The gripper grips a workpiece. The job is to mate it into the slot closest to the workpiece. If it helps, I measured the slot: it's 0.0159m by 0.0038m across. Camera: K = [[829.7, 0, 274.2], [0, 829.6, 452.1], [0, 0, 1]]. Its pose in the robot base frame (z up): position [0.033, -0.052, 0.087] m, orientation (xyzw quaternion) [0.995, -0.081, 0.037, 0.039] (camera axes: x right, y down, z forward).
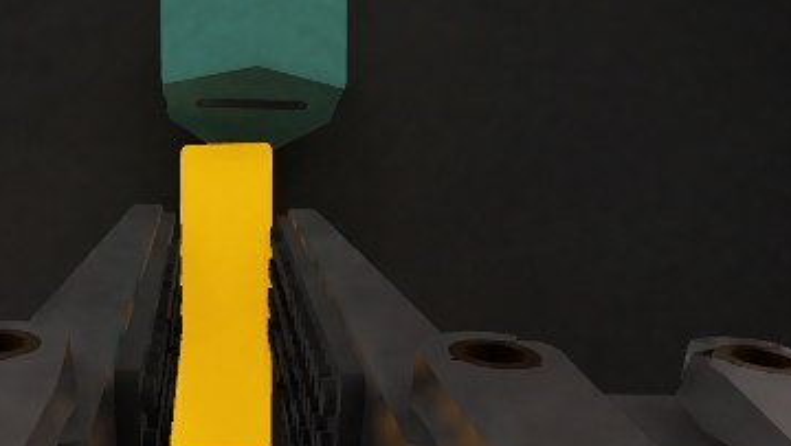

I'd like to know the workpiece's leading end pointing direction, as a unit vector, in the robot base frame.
[0.17, 0.98, -0.13]

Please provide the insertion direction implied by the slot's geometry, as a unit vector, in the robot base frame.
[0.16, 0.99, 0.00]

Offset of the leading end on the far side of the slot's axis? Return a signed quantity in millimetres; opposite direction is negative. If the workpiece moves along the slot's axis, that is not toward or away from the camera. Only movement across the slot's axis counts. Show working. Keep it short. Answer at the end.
Leading end at [226, 145], slot at [251, 104]
Gap along the axis ≈ 4.5 mm
Pushed straight in, it lands at [226, 117]
Its miss has a component of 13.8 px to the far side
Scale that way ≈ 2.1 px/mm
Offset = 13.8 / 2.1 = 6.6 mm
So: 6.6

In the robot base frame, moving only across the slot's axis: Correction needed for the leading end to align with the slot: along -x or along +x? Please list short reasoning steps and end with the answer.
Move right ≈ 4.2 mm, along [0.99, -0.16, 0.04]
Move to the far side ≈ -6.6 mm, along [0.04, -0.01, -1.00]
x: 4.2 × 0.99 + -6.6 × 0.04 = 3.9 mm
So: +x

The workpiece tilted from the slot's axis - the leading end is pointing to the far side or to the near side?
far side

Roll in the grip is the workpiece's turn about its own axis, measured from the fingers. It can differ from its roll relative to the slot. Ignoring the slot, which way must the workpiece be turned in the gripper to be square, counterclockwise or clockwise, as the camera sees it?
It must be turned clockwise in the gripper.

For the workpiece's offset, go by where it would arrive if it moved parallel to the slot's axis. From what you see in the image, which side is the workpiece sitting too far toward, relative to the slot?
The left

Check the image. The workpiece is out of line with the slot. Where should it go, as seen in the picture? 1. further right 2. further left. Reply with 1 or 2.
1

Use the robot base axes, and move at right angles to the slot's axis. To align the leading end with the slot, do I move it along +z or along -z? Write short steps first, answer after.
Move right ≈ 4.2 mm, along [0.99, -0.16, 0.04]
Move to the far side ≈ -6.6 mm, along [0.04, -0.01, -1.00]
z: 4.2 × 0.04 + -6.6 × -1.0 = 6.8 mm
So: +z

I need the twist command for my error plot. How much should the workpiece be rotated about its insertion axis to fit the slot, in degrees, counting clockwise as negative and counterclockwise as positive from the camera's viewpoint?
-9°

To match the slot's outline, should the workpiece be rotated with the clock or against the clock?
with

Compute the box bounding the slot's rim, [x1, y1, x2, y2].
[201, 98, 301, 109]

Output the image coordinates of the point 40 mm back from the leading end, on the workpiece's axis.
[224, 385]

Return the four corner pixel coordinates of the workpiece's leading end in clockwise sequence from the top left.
[179, 143], [270, 140], [272, 147], [183, 150]

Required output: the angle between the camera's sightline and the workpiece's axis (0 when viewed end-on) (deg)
66 degrees
